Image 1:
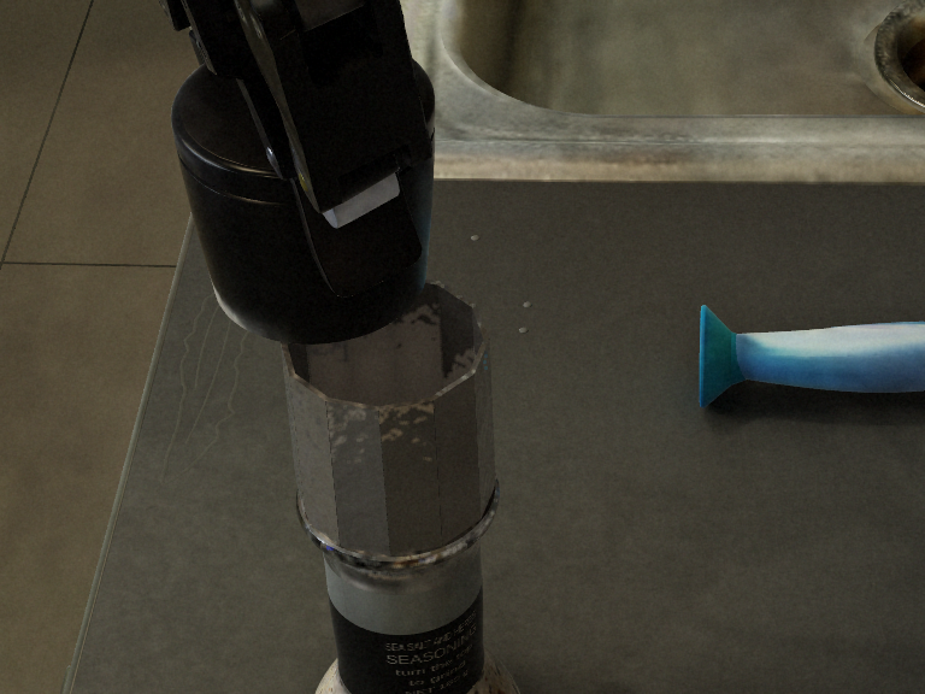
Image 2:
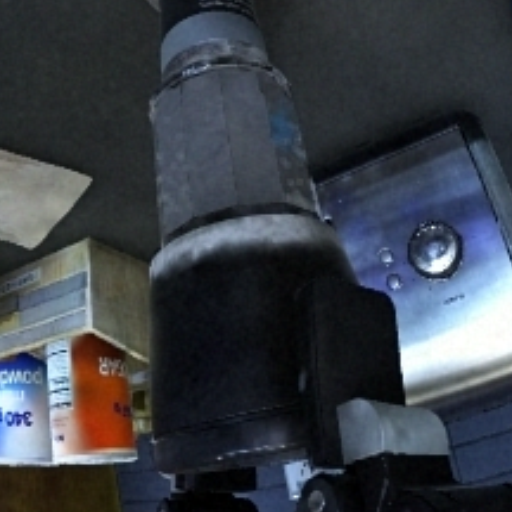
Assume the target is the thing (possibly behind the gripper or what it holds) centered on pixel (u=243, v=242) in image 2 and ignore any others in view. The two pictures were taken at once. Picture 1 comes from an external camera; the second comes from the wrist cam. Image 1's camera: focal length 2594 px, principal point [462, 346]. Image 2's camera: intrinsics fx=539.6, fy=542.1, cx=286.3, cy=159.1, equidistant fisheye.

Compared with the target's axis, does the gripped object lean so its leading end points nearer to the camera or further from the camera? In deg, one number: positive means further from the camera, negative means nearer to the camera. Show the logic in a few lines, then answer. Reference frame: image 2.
If it were straight, the gripped object would be seen about 68° from end-on
It's seen about 68° from end-on
Its tail end leans 68 - 68 = 0°
Answer: 0
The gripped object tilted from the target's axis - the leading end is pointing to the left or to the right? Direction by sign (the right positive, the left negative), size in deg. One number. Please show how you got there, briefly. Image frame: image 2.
Leading end at [245, 258]
50 mm back along its center line: [282, 450]
If it were straight, that would be at [280, 450]
The difference has a component of 1.8 px to the right
At about 4.3 px/mm, that's 1.8 / 4.3 = 0.4 mm
Its tail end leans asin(0.4 / 50) = 0° that way
Answer: 0
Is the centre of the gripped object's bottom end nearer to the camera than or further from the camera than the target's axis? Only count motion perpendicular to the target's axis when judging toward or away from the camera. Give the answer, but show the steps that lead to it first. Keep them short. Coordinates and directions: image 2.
Image 2: leading end at [245, 258], target at [243, 242]
Image 1: leading end at [320, 279], target at [384, 339]
Let g be the gap along the axis, d the offset away from image 2's camera, and s the offset to the right in image 2
s ≈ -0.2 mm
In image 2 it looks 4.2 mm out along the axis: 0.91 g + 0.4 d = 4.2
In image 1 it looks -13.8 mm across the axis (right is positive): 0.81 d + 0.58 s = -13.8
Solving: g = 12.0 mm, d = -16.9 mm
Answer: Nearer
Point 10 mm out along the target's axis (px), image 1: [381, 307]
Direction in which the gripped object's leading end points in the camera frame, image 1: [0.04, 0.76, 0.64]
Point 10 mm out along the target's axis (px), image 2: [249, 273]
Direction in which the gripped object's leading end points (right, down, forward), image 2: [-0.20, -0.83, 0.53]
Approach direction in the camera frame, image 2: [-0.19, -0.83, 0.52]
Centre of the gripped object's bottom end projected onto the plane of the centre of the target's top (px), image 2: [239, 218]
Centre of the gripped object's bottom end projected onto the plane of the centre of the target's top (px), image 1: [324, 318]
